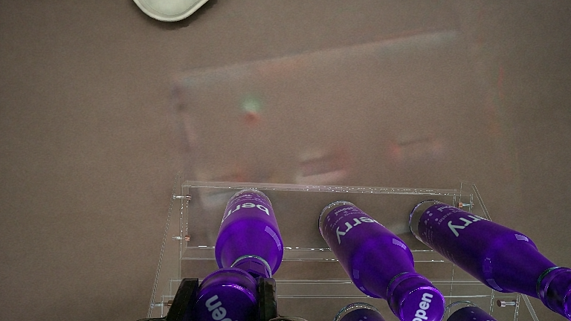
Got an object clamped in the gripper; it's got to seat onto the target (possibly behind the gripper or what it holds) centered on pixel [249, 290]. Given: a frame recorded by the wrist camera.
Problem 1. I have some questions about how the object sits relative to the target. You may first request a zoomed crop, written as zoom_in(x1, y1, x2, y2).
zoom_in(170, 191, 300, 321)
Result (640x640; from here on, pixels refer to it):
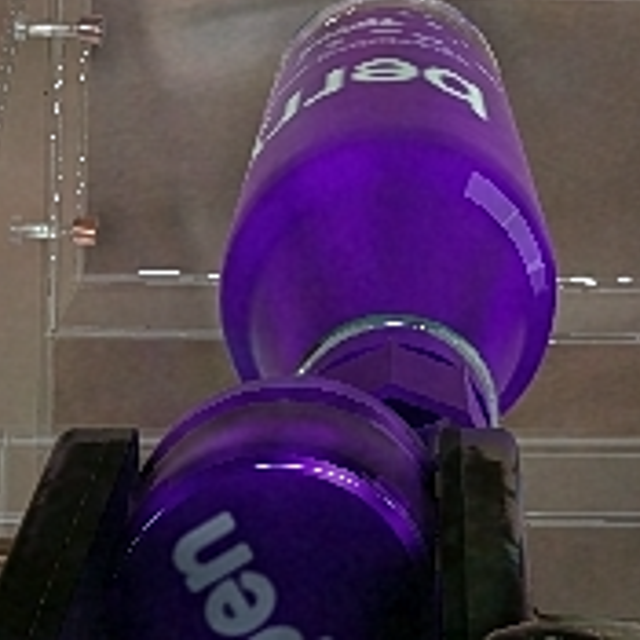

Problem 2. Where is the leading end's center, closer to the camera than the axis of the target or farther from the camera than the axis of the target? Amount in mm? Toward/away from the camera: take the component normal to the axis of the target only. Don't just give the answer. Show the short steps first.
Leading end at (289, 535), target at (391, 490)
Gap along the axis ≈ 31.8 mm
Pushed straight on, it lands at (305, 394)
Its miss has a component of 95.0 px closer to the camera
Scale that way ≈ 8.83 px/mm
Offset = 95.0 / 8.83 = 10.8 mm
Final answer: Closer, 10.8 mm

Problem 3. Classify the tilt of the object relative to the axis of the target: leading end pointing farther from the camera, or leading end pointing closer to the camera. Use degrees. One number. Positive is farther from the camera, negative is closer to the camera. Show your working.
If it were straight, the object would be seen about 27° from end-on
It's seen about 22° from end-on
Its back end leans 27 - 22 = 5° closer to the camera, so its leading end points farther from the camera
Final answer: 5

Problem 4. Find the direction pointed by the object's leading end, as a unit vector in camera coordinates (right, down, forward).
[-0.07, -0.01, 1.00]

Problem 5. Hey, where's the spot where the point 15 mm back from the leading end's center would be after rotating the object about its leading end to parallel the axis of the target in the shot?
(279, 623)

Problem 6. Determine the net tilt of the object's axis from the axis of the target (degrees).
5°
